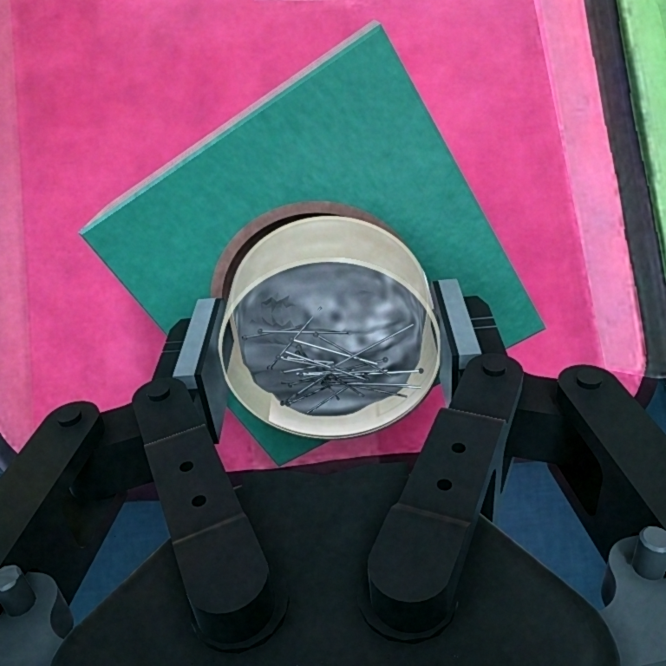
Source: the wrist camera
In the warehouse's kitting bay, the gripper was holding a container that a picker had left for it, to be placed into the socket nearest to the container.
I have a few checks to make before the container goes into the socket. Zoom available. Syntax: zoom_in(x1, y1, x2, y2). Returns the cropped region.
zoom_in(200, 150, 550, 500)
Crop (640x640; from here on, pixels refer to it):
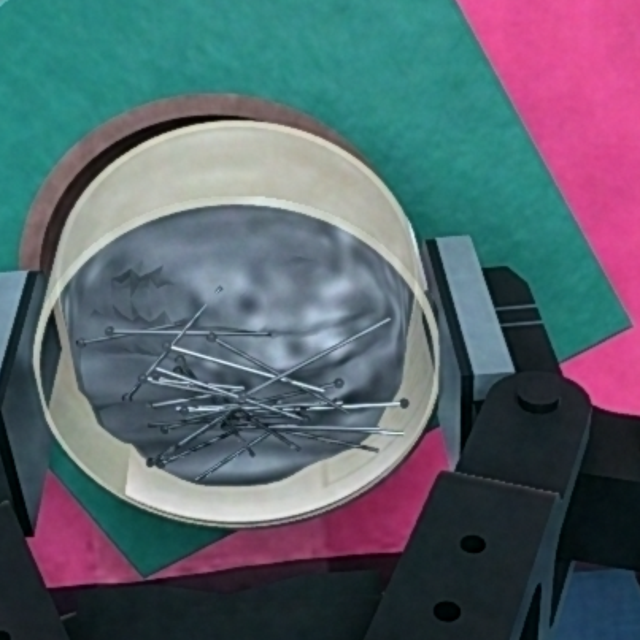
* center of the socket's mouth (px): [215, 285]
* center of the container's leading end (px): [237, 287]
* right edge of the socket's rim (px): [390, 289]
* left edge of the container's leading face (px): [55, 283]
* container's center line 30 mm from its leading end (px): [237, 400]
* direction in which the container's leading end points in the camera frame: [0.00, -0.56, 0.83]
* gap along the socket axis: 12.1 mm
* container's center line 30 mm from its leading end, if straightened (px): [237, 380]
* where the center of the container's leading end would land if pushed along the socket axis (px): [237, 257]
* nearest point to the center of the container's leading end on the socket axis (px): [214, 316]
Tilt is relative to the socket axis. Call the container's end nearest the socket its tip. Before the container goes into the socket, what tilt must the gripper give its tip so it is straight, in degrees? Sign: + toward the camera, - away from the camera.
-6.4°
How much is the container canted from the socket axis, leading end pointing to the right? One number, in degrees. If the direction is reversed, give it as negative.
-0.2
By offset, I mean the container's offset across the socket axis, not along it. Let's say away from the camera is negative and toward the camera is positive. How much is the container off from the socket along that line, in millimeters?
+5.3 mm
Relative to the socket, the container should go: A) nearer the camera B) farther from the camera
B
